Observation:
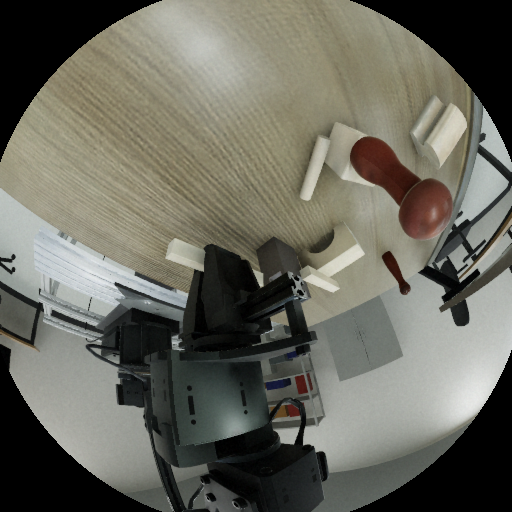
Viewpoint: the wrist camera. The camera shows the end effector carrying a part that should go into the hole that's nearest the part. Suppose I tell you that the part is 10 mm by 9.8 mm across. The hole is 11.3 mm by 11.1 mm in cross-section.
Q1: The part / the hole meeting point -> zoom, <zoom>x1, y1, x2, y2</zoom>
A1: <zoom>240, 240, 340, 340</zoom>
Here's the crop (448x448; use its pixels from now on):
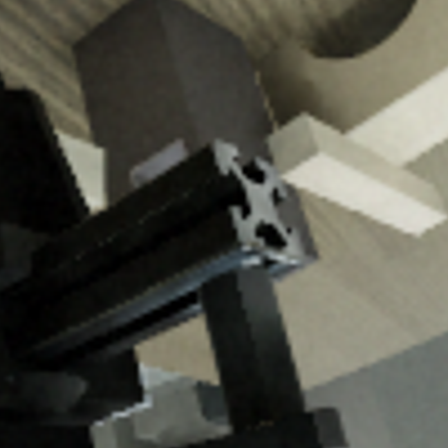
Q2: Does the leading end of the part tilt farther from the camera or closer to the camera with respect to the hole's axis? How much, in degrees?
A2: Hard to tell from this view: probably between 15.0° closer and 13.0° farther. A closer look or another angle would help.
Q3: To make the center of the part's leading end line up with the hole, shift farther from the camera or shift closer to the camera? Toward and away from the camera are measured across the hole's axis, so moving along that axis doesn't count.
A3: closer
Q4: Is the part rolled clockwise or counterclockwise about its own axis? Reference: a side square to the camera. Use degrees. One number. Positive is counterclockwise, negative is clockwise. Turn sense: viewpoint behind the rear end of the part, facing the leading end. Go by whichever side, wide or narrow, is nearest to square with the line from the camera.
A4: 26.1
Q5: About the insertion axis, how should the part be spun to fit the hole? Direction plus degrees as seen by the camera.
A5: CCW 15.0°
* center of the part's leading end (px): (84, 182)
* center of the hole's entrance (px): (163, 184)
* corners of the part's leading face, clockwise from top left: (64, 161), (105, 147), (105, 205), (62, 216)
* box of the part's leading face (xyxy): [62, 147, 105, 216]
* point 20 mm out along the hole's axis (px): (84, 157)
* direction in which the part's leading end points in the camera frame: [0.71, 0.33, 0.62]
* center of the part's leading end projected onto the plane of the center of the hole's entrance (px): (144, 202)
